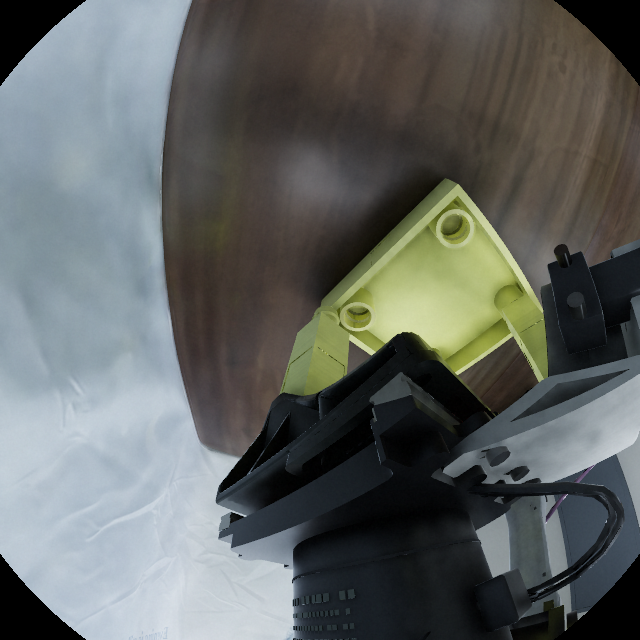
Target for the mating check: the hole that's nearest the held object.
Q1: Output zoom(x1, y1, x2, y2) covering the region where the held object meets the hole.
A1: zoom(260, 280, 390, 410)
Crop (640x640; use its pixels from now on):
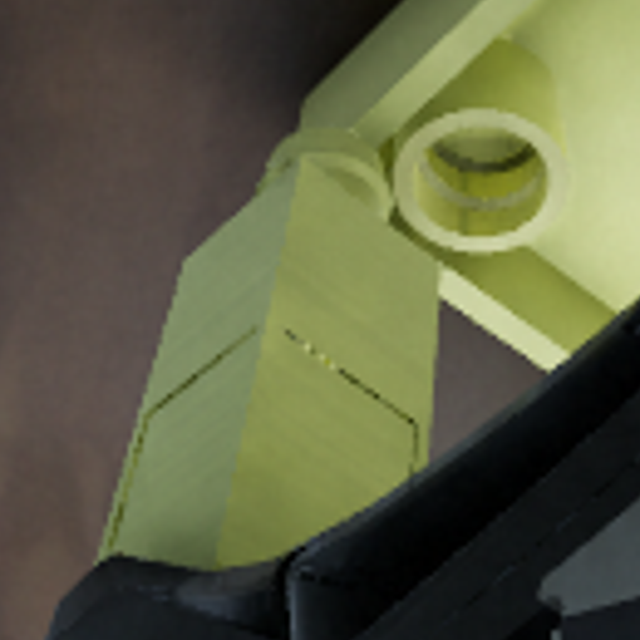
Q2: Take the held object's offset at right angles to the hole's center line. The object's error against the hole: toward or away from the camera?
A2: Toward
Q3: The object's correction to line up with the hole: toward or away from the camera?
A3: Away
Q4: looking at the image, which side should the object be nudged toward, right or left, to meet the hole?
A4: right
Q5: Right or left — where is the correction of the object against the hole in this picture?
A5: Right
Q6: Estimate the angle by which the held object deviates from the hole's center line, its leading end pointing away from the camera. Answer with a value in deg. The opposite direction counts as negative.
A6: 0.3
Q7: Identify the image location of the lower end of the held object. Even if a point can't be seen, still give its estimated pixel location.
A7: (327, 172)
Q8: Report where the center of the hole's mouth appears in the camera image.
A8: (480, 183)
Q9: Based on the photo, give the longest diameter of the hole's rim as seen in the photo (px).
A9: 138
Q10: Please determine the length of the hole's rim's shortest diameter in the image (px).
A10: 111
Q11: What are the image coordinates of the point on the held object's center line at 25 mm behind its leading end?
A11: (310, 261)
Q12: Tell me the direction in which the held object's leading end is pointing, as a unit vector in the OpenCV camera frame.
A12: [0.13, -0.59, 0.80]
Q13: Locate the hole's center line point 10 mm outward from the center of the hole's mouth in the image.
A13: (481, 217)
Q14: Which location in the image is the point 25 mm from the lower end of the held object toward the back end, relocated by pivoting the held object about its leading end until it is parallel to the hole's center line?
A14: (313, 262)
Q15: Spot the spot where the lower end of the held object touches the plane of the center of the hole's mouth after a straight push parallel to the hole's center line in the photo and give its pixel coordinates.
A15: (329, 158)
